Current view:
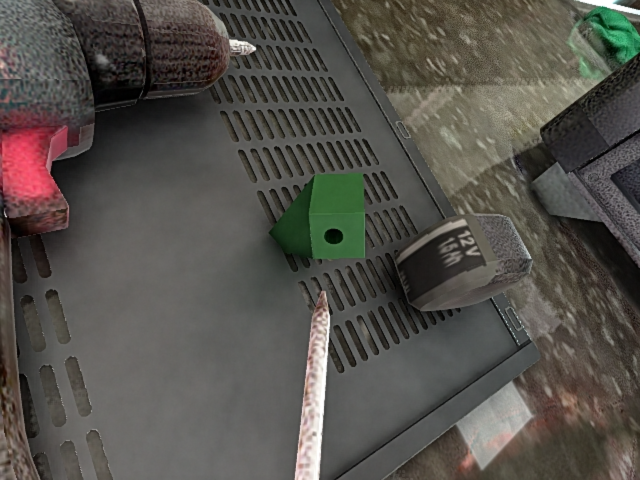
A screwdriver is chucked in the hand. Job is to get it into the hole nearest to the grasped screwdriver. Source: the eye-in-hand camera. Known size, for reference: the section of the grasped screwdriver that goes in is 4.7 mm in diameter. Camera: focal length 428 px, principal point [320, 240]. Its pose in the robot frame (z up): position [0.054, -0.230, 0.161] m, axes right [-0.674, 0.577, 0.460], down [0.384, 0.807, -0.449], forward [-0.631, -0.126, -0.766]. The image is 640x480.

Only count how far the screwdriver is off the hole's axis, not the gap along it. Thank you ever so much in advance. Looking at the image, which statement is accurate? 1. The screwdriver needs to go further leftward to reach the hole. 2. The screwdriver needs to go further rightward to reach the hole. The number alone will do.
2
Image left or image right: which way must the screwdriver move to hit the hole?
Image right
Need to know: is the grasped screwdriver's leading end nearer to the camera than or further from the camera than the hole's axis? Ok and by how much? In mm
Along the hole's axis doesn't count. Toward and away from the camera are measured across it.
further, 0.4 mm
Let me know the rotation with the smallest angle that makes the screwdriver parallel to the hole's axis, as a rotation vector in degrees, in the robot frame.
[4, -4, -2]
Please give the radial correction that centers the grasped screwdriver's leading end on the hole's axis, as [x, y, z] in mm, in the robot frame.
[-1.2, 1.0, 1.2]
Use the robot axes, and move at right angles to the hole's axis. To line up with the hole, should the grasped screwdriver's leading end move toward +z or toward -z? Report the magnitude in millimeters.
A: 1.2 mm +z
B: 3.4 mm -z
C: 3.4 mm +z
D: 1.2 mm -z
A
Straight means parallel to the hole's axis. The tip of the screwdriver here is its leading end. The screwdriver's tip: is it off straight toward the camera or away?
Toward, by 6°.
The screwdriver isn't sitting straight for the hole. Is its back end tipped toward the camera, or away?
Away
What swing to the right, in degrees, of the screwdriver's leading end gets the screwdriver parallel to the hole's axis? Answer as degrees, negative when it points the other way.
0
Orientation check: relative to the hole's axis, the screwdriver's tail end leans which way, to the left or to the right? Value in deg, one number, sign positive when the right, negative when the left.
0
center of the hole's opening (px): [333, 236]
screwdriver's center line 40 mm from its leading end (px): [310, 434]
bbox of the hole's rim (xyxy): [324, 228, 343, 244]
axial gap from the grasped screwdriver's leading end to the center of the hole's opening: 26.7 mm
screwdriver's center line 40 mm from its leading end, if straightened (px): [312, 424]
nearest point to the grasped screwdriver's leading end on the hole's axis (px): [330, 291]
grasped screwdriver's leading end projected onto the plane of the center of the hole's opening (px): [327, 237]
